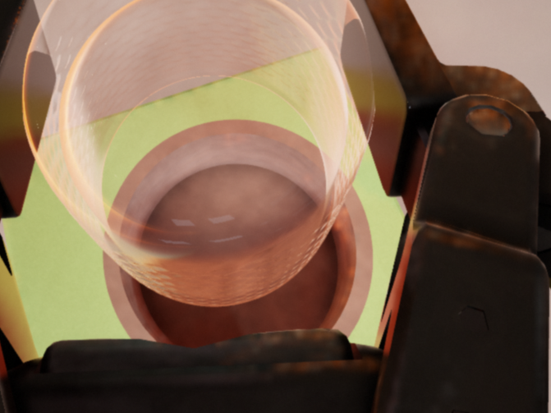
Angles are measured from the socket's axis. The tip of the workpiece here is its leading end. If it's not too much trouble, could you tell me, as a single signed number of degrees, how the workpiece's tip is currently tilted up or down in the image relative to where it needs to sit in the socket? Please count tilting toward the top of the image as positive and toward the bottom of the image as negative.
+3°
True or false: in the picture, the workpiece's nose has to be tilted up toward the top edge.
False
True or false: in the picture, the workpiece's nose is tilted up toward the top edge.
True
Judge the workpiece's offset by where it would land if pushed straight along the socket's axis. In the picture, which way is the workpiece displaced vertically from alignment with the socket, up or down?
Up
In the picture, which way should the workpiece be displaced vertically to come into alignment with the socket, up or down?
Down
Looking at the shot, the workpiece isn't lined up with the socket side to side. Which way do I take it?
Right
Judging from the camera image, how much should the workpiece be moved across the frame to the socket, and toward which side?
7 mm toward the right
